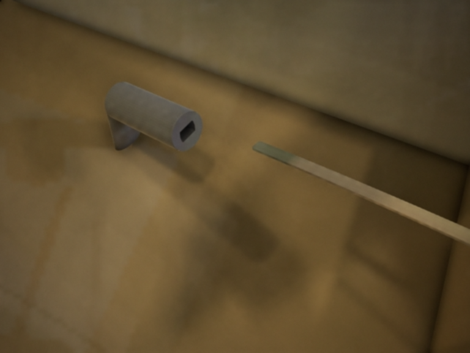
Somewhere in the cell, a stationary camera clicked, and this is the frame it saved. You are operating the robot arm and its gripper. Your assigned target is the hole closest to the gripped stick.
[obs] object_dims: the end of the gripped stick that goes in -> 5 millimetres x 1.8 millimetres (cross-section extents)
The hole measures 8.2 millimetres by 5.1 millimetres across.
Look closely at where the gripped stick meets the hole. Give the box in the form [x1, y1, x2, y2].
[110, 70, 300, 260]
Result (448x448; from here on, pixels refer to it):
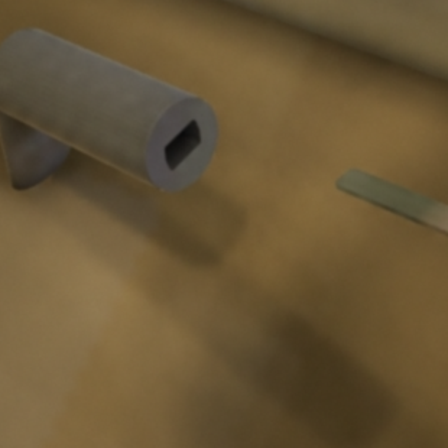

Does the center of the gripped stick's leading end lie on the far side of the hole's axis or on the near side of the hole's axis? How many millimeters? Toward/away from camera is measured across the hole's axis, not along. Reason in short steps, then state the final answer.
Leading end at (344, 177), hole at (182, 145)
Gap along the axis ≈ 26.3 mm
Pushed straight in, it lands at (225, 126)
Its miss has a component of 31.7 px to the far side
Scale that way ≈ 3.94 px/mm
Offset = 31.7 / 3.94 = 8.0 mm
Final answer: 8.0 mm to the far side

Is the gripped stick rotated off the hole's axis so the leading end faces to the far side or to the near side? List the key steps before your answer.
Leading end at (344, 177)
20 mm back along its center line: (436, 220)
If it were straight, that would be at (446, 222)
The difference has a component of 8.6 px to the near side
At about 3.38 px/mm, that's 8.6 / 3.38 = 2.5 mm
Its tail end leans asin(2.5 / 20) = 7° that way, so its leading end points to the far side
Final answer: Far side

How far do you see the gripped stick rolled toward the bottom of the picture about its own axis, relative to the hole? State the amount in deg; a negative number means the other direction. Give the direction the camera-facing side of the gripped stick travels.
-5

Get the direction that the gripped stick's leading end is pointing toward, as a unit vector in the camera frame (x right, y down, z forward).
[-0.66, -0.35, 0.67]

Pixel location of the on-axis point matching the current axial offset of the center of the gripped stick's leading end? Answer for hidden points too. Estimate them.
(301, 199)
